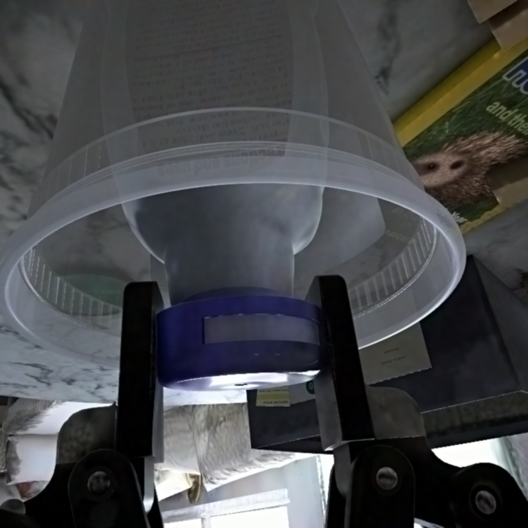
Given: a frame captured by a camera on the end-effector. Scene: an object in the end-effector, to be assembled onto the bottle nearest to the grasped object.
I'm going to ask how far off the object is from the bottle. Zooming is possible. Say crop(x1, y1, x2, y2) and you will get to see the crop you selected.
crop(70, 170, 330, 430)
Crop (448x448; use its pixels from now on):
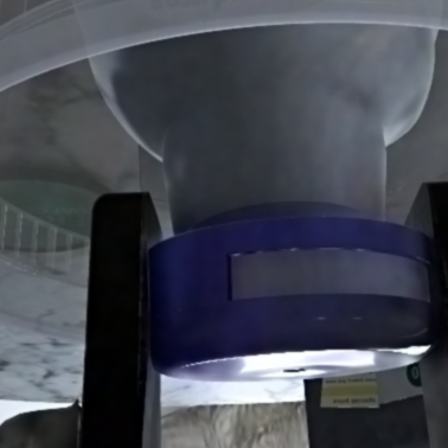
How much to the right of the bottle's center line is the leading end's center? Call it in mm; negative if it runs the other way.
1
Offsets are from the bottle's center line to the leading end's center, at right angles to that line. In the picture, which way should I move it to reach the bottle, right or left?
left
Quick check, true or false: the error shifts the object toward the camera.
True
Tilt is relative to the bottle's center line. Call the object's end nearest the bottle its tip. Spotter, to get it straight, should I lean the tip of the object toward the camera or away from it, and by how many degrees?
Away from the camera, 9°
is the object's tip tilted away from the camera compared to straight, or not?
no
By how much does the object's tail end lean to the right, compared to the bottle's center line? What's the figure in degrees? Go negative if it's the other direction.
-2
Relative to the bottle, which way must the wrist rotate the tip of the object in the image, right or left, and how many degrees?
Left, 2 degrees
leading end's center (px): (289, 255)
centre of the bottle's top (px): (281, 246)
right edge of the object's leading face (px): (431, 248)
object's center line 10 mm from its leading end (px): (292, 327)
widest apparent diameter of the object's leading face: 291 px
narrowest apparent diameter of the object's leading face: 68 px
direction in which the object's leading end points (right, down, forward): [-0.06, -0.94, 0.33]
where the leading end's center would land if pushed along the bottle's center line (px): (287, 232)
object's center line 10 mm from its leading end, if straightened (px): (294, 325)
